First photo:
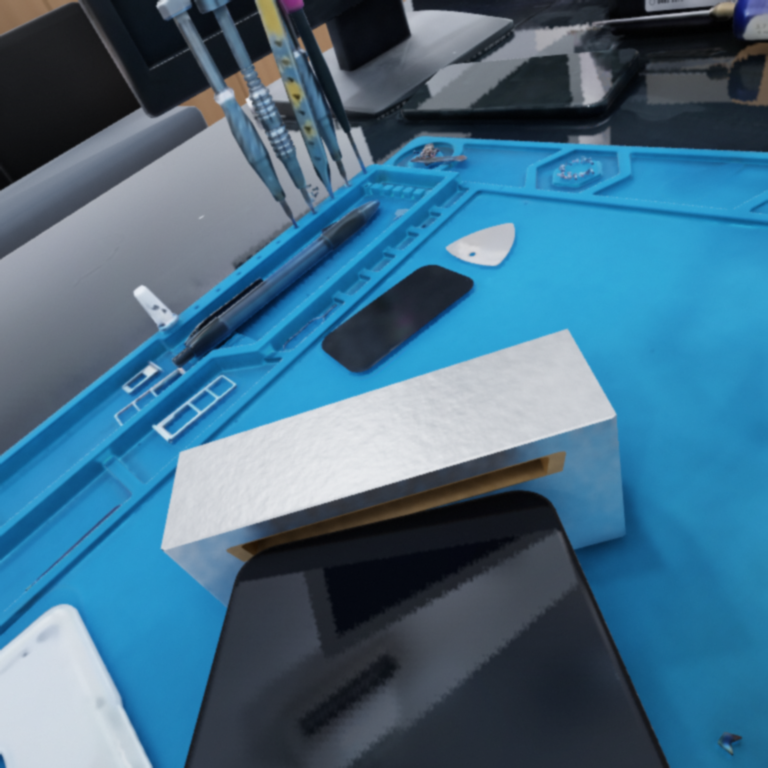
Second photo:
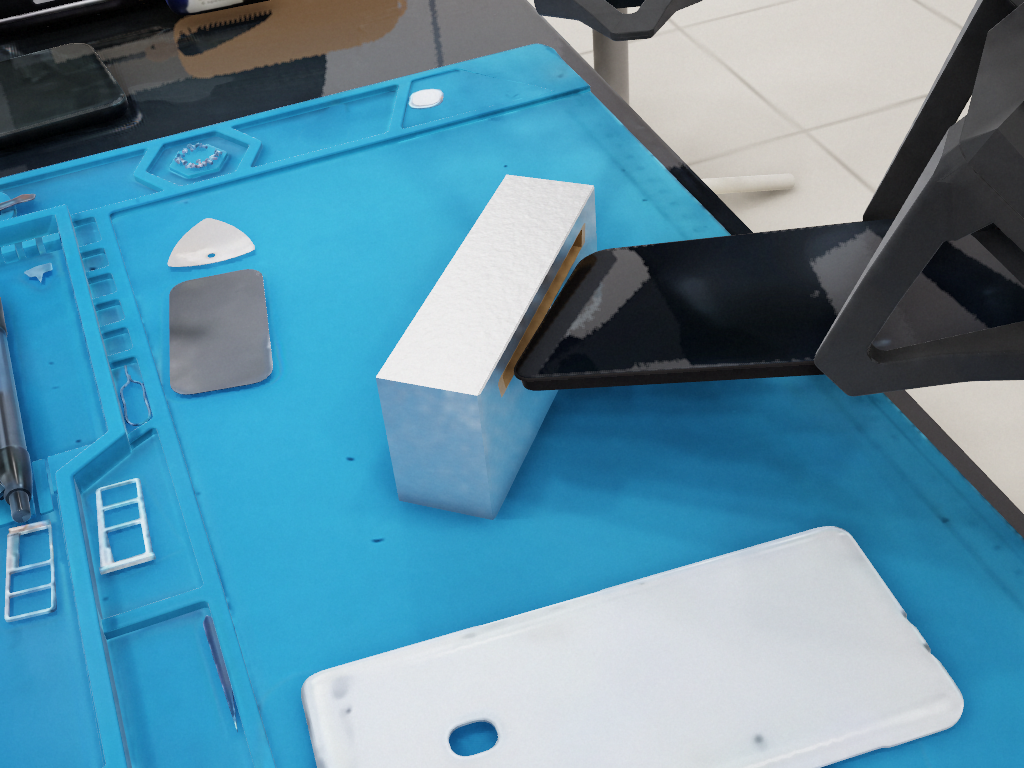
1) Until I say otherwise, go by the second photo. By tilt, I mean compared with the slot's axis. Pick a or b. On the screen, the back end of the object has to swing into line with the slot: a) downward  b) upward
a
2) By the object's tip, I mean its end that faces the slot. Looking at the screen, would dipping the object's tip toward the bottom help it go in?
No
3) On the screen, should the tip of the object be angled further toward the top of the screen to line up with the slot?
Yes
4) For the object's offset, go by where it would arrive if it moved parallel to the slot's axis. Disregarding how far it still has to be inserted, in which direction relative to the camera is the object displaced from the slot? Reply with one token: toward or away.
away
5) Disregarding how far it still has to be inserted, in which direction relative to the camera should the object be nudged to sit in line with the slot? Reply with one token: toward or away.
toward
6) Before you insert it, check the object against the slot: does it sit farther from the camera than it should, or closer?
Farther
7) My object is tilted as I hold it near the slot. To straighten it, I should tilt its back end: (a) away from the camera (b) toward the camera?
a
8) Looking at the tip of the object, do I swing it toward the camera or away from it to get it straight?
Toward
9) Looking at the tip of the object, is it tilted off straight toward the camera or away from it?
Away
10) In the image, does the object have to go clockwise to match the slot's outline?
No.
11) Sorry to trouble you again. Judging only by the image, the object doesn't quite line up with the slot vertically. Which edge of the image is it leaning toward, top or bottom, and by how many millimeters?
Bottom, 3.4 mm
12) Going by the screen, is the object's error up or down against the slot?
The error is down on the screen.
